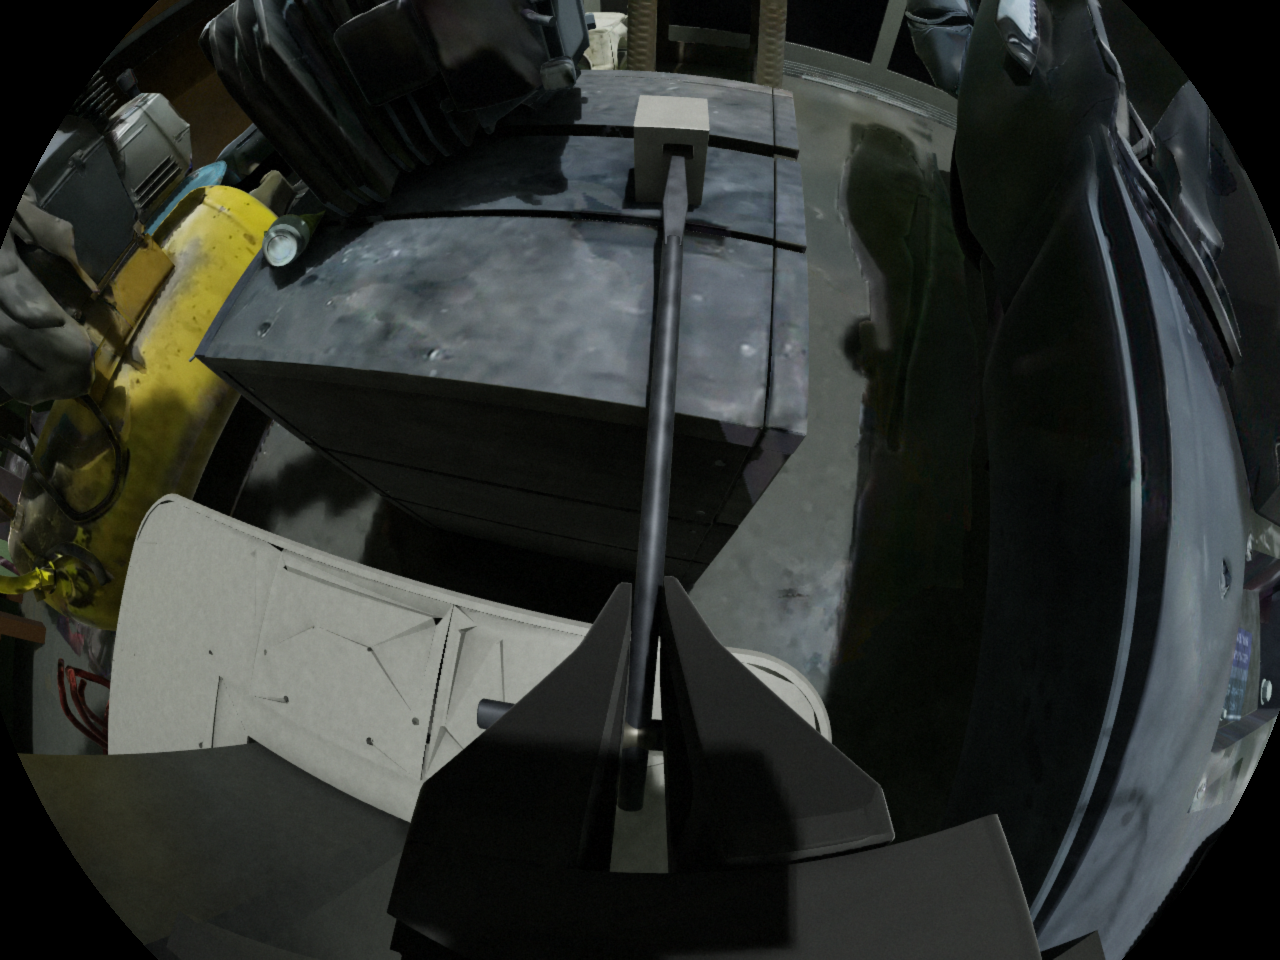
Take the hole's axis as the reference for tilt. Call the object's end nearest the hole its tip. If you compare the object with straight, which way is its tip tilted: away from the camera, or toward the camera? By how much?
Toward the camera, 7 degrees

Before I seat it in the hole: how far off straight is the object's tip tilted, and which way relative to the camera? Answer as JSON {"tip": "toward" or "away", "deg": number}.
{"tip": "toward", "deg": 7}

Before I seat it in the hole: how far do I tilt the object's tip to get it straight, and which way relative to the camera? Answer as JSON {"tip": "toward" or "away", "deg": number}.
{"tip": "away", "deg": 7}

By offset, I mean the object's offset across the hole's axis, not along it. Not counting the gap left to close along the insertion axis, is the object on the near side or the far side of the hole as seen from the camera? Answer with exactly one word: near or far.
far

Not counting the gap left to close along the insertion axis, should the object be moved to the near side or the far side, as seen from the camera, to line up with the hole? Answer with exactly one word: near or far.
near

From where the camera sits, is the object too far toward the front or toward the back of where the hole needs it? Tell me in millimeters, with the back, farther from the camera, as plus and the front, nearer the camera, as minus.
+2.2 mm
